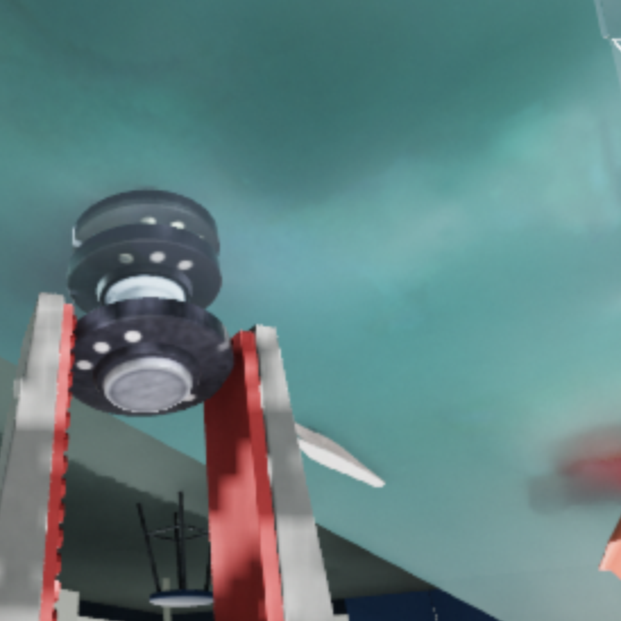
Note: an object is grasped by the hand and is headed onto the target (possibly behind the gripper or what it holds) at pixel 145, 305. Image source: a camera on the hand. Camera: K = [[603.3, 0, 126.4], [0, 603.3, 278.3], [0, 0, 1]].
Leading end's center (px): [145, 351]
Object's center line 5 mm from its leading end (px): [146, 371]
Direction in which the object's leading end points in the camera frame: [-0.03, -0.73, 0.68]
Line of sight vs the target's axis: 57 deg
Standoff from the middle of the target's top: 13.6 mm
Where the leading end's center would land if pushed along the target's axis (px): [143, 298]
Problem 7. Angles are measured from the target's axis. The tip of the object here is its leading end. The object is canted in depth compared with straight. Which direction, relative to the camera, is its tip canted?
Away from the camera
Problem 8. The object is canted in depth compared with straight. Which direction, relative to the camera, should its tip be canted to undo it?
Toward the camera
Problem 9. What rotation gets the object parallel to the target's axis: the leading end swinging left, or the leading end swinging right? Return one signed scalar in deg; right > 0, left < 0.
+2
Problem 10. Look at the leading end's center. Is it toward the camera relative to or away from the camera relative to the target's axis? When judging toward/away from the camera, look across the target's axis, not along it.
Toward
